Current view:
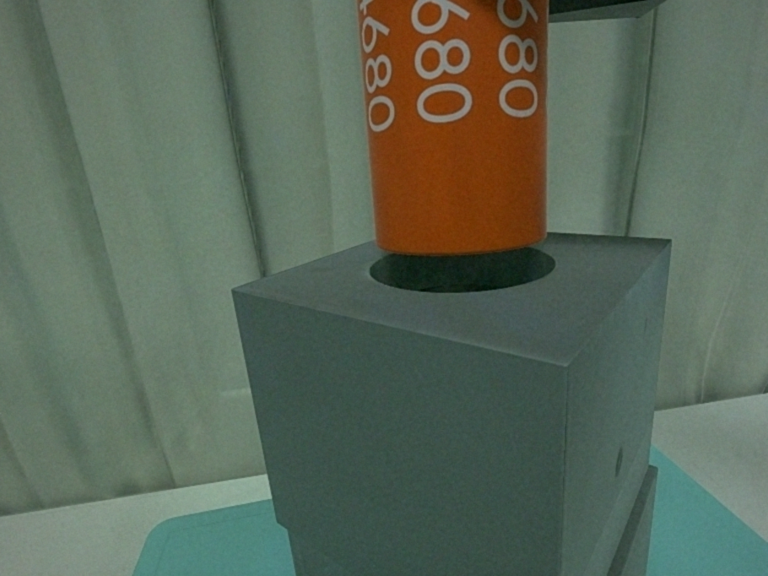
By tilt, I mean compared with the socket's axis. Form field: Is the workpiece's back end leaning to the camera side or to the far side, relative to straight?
The back end leans 4° to the far side.
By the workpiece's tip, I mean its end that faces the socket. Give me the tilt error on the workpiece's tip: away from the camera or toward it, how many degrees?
Toward the camera, 4°
